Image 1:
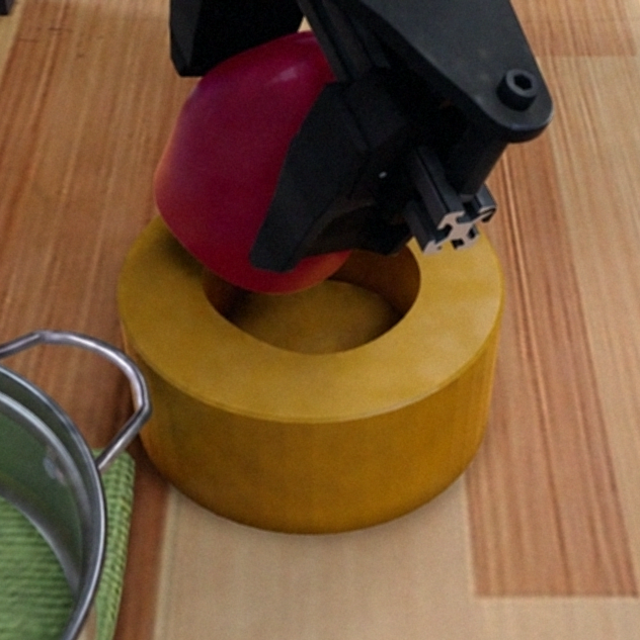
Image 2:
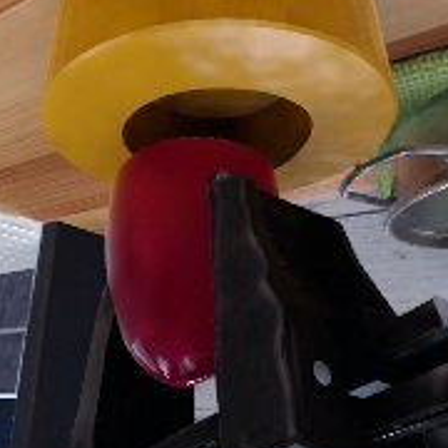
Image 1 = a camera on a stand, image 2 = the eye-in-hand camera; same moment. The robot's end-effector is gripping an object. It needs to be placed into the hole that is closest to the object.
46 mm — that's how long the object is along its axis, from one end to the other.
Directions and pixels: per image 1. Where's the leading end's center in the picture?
[256, 207]

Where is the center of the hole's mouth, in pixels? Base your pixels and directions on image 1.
[310, 277]

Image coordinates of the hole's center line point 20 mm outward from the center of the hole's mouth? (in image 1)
[310, 197]

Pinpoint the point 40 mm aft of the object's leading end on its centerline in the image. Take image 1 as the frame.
[313, 65]

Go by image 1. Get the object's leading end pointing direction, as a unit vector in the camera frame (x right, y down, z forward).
[-0.29, 0.51, 0.81]

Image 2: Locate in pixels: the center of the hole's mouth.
[219, 142]

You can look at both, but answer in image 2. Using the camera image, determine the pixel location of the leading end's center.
[196, 198]

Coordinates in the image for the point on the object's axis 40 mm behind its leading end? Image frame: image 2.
[200, 360]

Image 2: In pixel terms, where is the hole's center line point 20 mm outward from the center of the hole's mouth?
[221, 227]

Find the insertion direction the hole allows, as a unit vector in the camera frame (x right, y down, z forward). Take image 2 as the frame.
[-0.02, -0.90, 0.43]

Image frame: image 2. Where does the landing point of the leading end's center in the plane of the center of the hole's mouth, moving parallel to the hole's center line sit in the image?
[196, 170]

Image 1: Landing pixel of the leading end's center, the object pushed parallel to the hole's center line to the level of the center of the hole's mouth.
[258, 236]

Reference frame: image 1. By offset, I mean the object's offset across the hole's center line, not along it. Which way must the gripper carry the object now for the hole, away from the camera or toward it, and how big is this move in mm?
Toward the camera, 13.0 mm.

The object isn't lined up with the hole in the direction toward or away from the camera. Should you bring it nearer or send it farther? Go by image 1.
Nearer

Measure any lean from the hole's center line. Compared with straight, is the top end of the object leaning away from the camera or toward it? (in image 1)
Toward

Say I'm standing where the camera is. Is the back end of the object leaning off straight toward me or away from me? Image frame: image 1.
Toward

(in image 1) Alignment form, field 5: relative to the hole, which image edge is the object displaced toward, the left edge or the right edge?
Left edge

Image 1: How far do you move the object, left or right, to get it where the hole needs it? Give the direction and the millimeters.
10.3 mm right
